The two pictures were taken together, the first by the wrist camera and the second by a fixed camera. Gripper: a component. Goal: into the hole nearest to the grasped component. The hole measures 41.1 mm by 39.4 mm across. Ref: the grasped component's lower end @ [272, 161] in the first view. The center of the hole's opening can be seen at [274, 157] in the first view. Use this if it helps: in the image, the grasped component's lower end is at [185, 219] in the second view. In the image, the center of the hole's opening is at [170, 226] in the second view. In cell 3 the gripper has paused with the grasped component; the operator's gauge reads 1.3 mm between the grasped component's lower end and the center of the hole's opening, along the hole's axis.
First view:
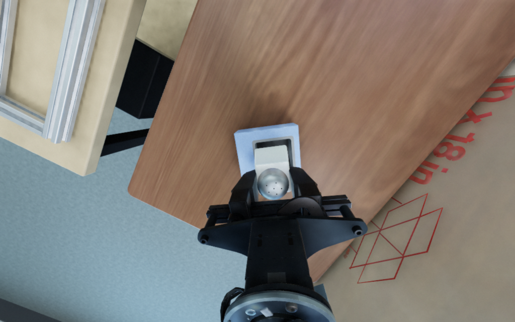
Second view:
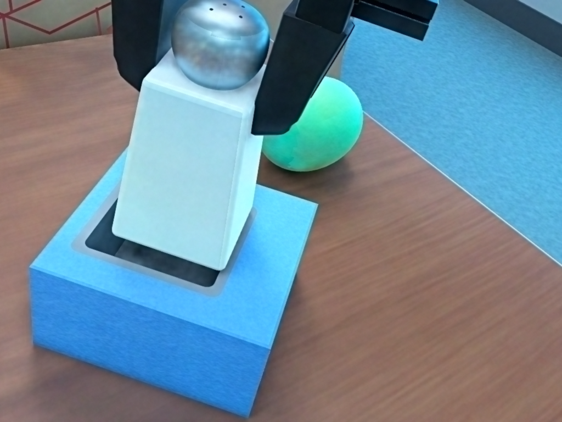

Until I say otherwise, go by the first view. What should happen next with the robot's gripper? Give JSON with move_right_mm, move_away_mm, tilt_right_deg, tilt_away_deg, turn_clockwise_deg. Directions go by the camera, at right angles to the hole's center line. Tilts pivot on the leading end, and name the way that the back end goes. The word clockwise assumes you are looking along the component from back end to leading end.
{"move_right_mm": 3.6, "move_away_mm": -3.7, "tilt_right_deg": 1, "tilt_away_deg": 1, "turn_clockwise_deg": 1}
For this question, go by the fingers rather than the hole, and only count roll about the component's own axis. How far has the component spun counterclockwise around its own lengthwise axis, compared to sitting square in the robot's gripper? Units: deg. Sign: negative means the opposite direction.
1
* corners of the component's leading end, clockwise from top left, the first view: [254, 148], [286, 144], [289, 173], [258, 176]
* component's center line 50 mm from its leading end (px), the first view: [273, 177]
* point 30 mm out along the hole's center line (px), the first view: [276, 165]
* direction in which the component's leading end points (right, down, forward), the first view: [0.06, -0.28, 0.96]
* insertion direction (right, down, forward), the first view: [0.04, -0.29, 0.96]
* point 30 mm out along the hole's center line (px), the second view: [181, 151]
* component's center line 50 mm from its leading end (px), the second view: [209, 87]
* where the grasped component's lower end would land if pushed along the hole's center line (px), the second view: [185, 222]
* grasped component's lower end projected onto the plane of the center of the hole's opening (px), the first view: [272, 160]
